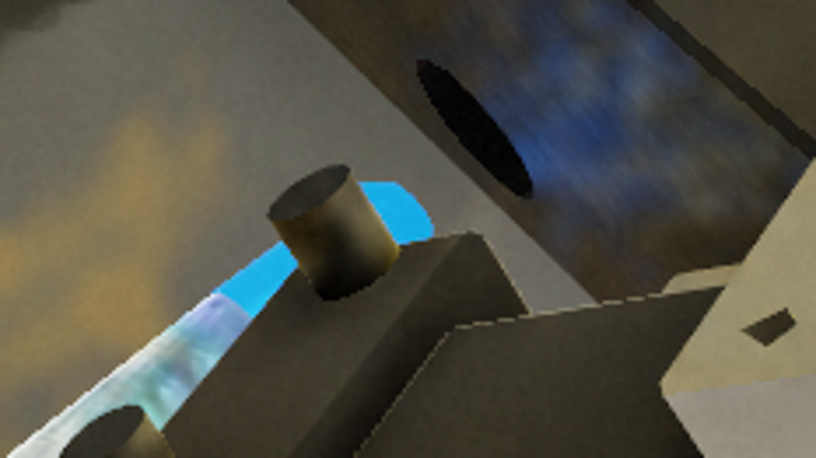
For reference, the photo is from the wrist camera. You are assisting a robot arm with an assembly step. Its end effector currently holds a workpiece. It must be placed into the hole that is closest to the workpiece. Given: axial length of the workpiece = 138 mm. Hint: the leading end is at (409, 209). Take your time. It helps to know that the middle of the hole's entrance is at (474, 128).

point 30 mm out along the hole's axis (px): (141, 392)
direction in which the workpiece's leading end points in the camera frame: [0.78, -0.61, 0.14]

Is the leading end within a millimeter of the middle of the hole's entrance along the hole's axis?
no
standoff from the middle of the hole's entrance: 6.7 mm
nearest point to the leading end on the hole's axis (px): (400, 187)
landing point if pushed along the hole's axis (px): (482, 151)
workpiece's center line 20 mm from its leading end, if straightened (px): (190, 382)

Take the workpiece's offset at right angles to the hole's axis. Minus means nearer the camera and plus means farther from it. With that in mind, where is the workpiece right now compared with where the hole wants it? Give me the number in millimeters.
+2.6 mm

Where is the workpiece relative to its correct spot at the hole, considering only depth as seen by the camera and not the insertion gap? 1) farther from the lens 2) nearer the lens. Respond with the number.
1

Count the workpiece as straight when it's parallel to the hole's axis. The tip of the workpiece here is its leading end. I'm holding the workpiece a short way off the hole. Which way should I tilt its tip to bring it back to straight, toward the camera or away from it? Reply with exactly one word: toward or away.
toward

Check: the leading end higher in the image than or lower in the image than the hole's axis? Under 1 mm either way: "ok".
lower

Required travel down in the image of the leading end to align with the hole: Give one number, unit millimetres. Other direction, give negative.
-1.6
